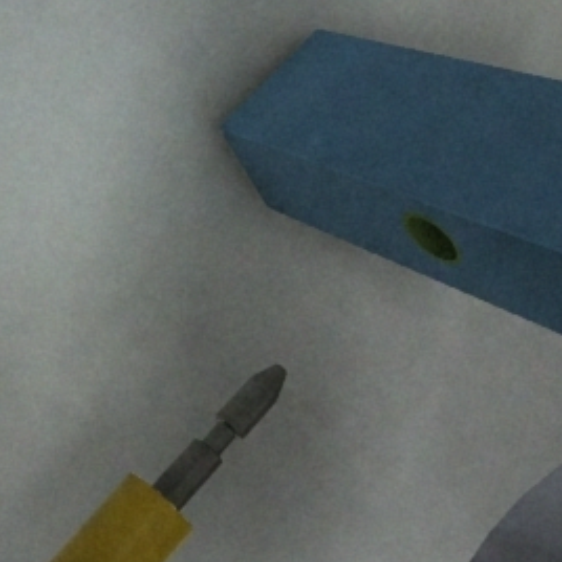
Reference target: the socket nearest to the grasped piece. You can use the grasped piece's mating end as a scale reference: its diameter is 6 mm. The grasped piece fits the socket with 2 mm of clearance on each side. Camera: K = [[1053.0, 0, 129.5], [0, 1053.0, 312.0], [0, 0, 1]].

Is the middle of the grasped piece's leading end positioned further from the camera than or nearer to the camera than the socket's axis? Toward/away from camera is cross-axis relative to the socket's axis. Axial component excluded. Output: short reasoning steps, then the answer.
Leading end at (281,368), socket at (431,238)
Gap along the axis ≈ 31.5 mm
Pushed straight in, it lands at (406,234)
Its miss has a component of 13.5 px further from the camera
Scale that way ≈ 2.34 px/mm
Offset = 13.5 / 2.34 = 5.8 mm
So: Further
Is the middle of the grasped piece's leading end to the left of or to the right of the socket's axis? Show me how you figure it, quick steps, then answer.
Leading end at (281,368), socket at (431,238)
Gap along the axis ≈ 31.5 mm
Pushed straight in, it lands at (406,234)
Its miss has a component of 21.6 px to the left
Scale that way ≈ 6.09 px/mm
Offset = 21.6 / 6.09 = 3.5 mm
So: Left
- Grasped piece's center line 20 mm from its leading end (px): (201,457)
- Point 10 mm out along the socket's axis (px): (391,282)
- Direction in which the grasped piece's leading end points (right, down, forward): [0.67, -0.71, 0.21]
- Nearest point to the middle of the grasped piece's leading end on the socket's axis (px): (303,377)
